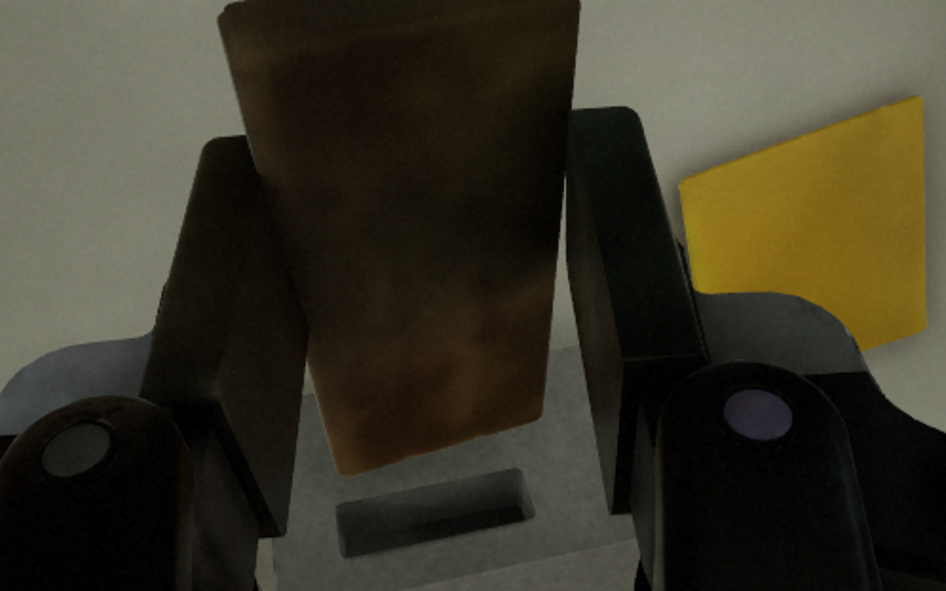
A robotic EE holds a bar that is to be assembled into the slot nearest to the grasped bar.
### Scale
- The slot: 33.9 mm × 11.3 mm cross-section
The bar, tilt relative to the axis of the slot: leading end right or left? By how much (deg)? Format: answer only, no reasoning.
Left, 1°
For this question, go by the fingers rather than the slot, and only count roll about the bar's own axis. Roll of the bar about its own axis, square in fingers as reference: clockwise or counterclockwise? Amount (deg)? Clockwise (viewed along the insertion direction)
Counterclockwise, 17°
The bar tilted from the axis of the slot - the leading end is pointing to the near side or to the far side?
Far side
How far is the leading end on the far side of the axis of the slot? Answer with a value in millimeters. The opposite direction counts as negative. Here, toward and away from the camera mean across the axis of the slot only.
0.4
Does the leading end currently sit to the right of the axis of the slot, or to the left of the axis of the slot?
Right
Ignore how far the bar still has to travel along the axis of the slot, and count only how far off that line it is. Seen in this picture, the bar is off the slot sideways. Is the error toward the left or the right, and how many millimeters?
Toward the right, 1.7 mm
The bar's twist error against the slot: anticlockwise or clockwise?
The twist error is anticlockwise.
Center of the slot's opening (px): (434, 511)
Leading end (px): (435, 426)
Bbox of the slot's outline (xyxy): [334, 466, 537, 560]
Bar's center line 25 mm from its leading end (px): (426, 316)
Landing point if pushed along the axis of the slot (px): (444, 508)
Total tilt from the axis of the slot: 4°
